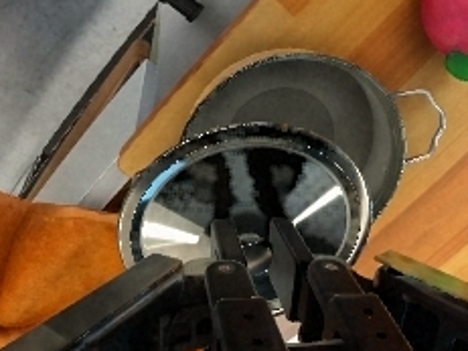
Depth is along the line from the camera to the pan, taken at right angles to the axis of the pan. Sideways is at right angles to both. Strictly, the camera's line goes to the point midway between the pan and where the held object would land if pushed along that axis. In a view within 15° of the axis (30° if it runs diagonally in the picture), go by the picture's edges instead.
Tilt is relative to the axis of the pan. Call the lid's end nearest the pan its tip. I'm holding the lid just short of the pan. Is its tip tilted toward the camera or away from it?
Toward the camera.

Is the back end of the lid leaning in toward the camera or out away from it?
away

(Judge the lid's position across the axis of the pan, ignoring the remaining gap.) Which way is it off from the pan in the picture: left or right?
Left

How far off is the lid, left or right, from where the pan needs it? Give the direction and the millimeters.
27 mm left

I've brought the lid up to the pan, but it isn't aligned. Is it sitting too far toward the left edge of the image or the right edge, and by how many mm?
The left edge, 27 mm

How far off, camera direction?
7 mm too far from the camera.

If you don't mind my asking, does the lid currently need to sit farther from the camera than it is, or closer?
closer

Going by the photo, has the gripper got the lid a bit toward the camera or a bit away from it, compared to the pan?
A bit away from the camera, 7 mm.
